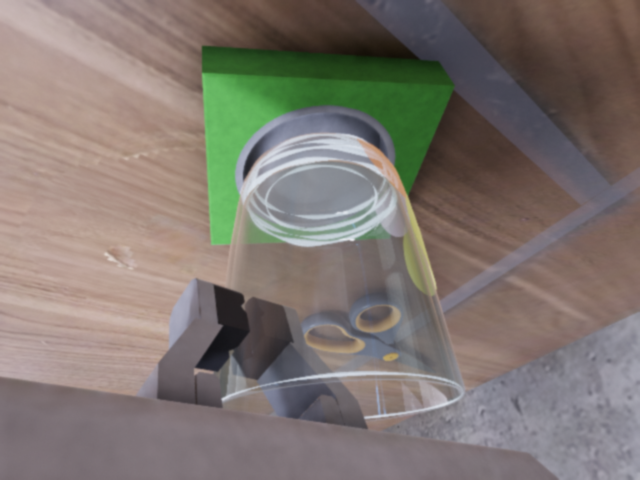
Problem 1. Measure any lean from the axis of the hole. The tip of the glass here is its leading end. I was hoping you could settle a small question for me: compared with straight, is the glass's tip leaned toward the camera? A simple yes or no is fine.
Yes

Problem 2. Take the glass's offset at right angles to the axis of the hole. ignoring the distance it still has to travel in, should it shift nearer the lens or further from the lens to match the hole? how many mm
further from the lens, 10 mm

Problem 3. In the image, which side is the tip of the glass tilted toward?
Right

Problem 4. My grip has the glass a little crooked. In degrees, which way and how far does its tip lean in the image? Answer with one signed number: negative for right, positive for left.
-8°

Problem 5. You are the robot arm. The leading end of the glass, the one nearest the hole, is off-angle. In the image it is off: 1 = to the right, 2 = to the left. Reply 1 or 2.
1
